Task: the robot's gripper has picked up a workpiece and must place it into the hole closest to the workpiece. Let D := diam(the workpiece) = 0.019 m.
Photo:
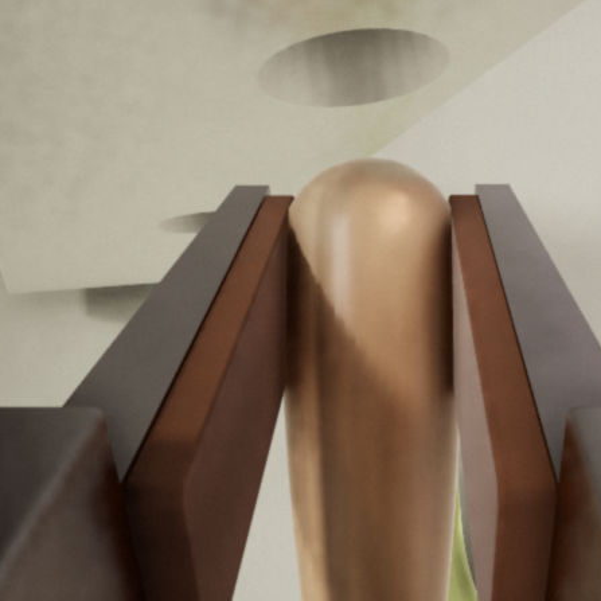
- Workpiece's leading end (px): (371, 160)
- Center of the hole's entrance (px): (354, 72)
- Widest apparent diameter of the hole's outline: 193 px
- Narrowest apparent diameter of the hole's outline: 75 px
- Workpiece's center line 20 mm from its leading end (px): (370, 346)
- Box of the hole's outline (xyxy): [257, 28, 449, 107]
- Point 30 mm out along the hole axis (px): (390, 346)
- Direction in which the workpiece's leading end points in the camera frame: [0.00, -1.00, 0.08]
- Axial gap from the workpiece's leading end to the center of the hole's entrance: 9.9 mm
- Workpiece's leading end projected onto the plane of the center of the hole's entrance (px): (359, 72)

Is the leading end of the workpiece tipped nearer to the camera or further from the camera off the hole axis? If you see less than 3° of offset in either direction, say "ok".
ok

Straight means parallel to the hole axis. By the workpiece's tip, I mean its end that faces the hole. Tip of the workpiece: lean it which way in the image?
Left

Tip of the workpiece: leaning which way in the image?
Right

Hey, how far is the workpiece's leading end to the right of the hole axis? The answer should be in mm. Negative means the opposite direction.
0.6

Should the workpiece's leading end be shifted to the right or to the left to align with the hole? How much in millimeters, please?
0.6 mm left
